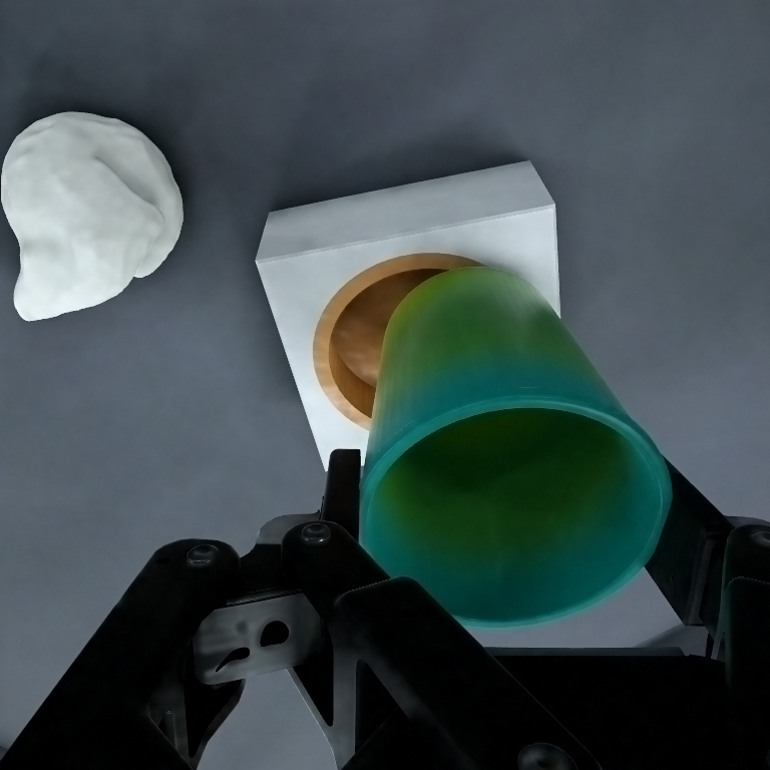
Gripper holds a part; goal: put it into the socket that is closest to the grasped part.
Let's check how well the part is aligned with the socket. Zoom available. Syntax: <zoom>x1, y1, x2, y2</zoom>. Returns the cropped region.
<zoom>210, 200, 690, 680</zoom>
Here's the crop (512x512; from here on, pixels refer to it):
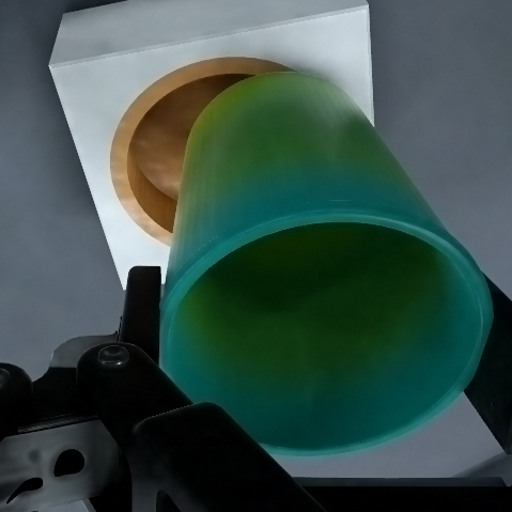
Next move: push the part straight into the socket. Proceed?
No. Swing the part's tail end 3° further from the camera, pivoting on its leading end. Shift the part 13.9 mm to the left and 3.4 mm further from the camera. Then guide it straight in.
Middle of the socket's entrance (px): (229, 166)
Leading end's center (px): (277, 153)
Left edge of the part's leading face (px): (187, 169)
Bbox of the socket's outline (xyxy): [127, 74, 333, 245]
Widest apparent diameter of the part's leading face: 183 px
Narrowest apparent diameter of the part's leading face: 156 px
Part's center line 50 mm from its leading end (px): (303, 265)
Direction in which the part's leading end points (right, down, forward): [-0.01, -0.55, 0.83]
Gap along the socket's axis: 2.7 mm
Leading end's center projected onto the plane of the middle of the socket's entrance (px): (276, 148)
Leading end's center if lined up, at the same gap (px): (230, 172)
